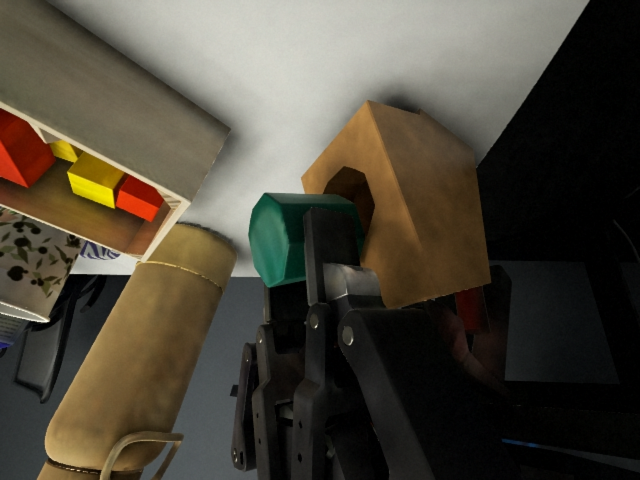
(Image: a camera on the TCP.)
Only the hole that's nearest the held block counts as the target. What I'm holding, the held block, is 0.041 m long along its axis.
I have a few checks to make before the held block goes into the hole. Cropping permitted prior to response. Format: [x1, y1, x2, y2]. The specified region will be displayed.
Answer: [210, 130, 420, 340]
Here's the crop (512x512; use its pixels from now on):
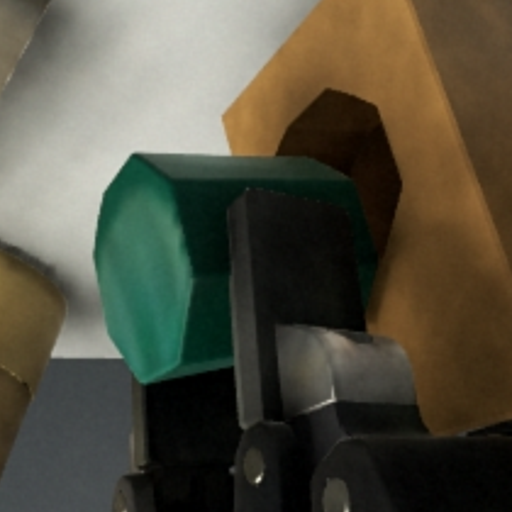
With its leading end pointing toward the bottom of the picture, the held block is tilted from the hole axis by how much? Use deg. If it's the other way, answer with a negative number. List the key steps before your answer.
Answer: Leading end at x=312, y=256
30 mm back along its center line: x=186, y=265
If it were straight, that would be at x=185, y=263
The difference has a component of 2.1 px toward the bottom of the picture
At about 5.35 px/mm, that's 2.1 / 5.35 = 0.4 mm
Its rear end leans asin(0.4 / 30) = 1° that way, so its leading end points toward the top of the picture
Answer: -1
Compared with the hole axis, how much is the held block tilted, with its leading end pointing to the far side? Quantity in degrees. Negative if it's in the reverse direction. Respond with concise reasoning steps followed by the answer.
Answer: If it were straight, the held block would be seen about 52° from end-on
It's seen about 52° from end-on
Its rear end leans 52 - 52 = 0°
Answer: 0
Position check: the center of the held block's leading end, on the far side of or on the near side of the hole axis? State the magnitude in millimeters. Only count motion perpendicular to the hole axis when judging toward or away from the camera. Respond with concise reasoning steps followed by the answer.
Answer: Leading end at x=312, y=256, hole at x=327, y=190
Gap along the axis ≈ 3.3 mm
Pushed straight in, it lands at x=325, y=256
Its miss has a component of 3.2 px to the far side
Scale that way ≈ 2.99 px/mm
Offset = 3.2 / 2.99 = 1.1 mm
Answer: 1.1 mm to the far side
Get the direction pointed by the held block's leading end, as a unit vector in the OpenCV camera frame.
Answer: [0.82, -0.06, 0.57]
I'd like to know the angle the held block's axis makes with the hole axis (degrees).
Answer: 1
